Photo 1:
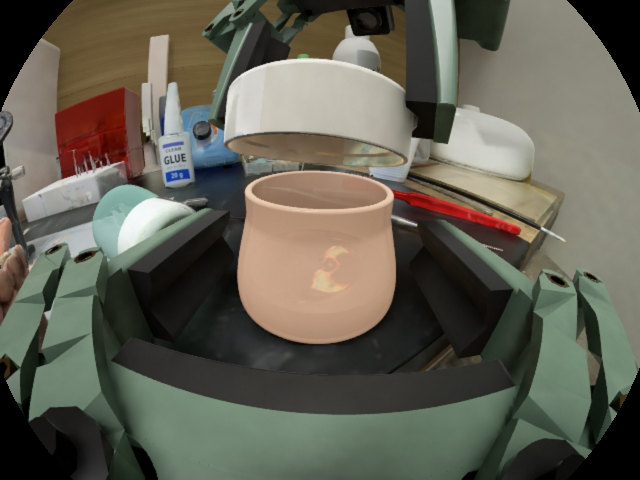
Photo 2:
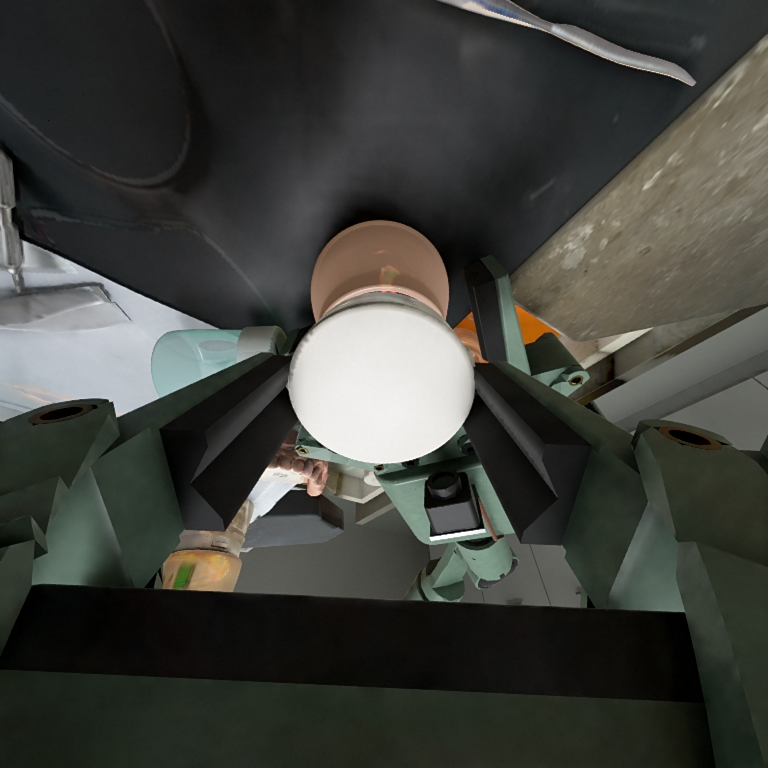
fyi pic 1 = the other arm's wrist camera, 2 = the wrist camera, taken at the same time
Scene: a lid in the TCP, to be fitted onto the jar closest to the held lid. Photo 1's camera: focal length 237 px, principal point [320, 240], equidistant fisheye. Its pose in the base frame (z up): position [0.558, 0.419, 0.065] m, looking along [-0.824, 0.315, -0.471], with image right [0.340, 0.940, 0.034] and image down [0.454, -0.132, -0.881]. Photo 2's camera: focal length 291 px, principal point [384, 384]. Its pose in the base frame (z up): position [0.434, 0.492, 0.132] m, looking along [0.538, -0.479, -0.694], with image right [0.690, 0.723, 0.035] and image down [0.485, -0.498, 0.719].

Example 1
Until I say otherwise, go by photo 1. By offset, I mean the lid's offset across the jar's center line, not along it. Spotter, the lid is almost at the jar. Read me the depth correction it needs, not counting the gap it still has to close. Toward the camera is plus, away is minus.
-2.6 mm

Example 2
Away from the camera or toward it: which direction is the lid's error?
Toward the camera.

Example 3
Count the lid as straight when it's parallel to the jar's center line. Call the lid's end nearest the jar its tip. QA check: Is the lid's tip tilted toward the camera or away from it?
The tip is tilted 16° toward the camera.

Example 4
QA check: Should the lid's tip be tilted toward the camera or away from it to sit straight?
The tip should be tilted 16° away from the camera.
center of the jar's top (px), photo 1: [319, 185]
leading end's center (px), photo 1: [315, 154]
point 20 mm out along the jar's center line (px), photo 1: [321, 125]
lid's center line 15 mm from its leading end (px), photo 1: [320, 110]
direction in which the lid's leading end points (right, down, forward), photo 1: [-0.09, 0.97, 0.21]
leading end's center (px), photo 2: [382, 371]
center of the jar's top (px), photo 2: [382, 346]
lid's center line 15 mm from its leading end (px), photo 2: [381, 392]
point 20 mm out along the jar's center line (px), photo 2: [384, 383]
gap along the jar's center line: 10.6 mm
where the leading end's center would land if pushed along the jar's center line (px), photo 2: [381, 352]
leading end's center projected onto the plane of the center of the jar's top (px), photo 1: [314, 186]
